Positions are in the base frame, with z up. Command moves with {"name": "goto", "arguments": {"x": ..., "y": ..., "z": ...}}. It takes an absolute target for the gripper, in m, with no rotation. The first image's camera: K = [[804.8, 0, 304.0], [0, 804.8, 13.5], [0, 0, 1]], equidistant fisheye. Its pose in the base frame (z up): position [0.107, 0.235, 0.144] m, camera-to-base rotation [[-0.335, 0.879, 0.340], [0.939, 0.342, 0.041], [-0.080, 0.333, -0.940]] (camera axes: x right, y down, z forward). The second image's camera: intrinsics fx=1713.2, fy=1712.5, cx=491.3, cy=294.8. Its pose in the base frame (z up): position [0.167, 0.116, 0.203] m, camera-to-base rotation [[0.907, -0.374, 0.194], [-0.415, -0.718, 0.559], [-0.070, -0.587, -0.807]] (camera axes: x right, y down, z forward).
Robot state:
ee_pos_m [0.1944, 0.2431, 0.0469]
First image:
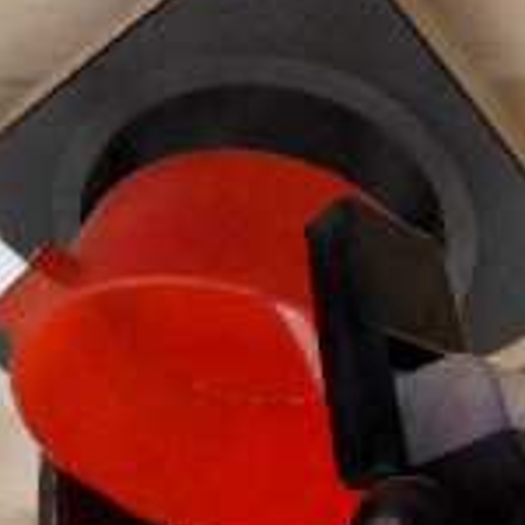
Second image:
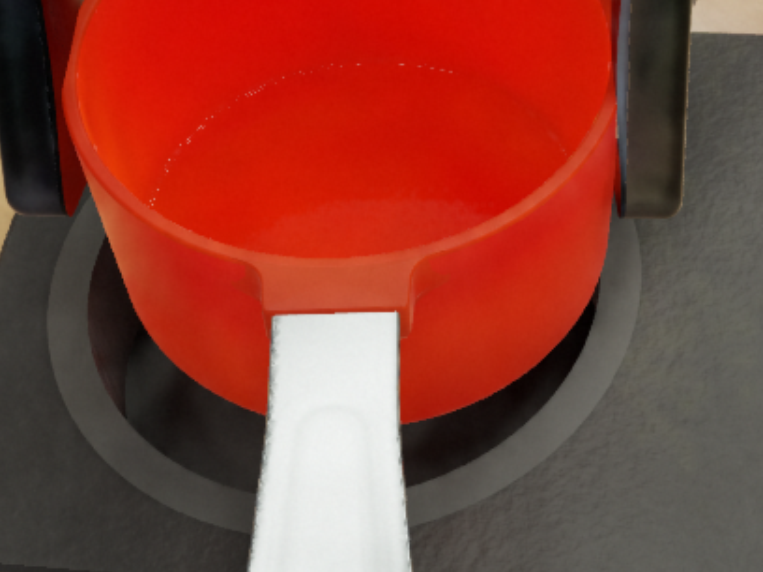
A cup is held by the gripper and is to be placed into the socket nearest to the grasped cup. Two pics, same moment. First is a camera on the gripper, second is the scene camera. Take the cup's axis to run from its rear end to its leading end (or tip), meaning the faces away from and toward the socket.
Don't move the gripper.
{"name": "goto", "arguments": {"x": 0.1944, "y": 0.2431, "z": 0.0469}}
